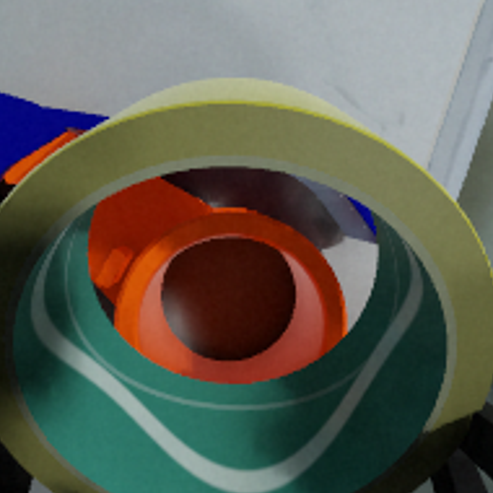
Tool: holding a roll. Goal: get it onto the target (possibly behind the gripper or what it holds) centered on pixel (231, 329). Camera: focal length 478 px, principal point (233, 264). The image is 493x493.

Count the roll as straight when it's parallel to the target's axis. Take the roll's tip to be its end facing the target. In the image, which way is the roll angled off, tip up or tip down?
Tip up
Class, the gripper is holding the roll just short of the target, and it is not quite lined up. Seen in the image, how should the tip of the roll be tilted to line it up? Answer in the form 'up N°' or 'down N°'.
down 18°
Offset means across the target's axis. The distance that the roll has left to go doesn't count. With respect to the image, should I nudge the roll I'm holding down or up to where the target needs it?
down
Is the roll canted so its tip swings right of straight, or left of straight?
Right
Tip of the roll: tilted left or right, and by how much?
Right by 2°
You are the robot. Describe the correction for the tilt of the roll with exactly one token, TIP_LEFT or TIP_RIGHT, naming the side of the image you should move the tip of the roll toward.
TIP_LEFT
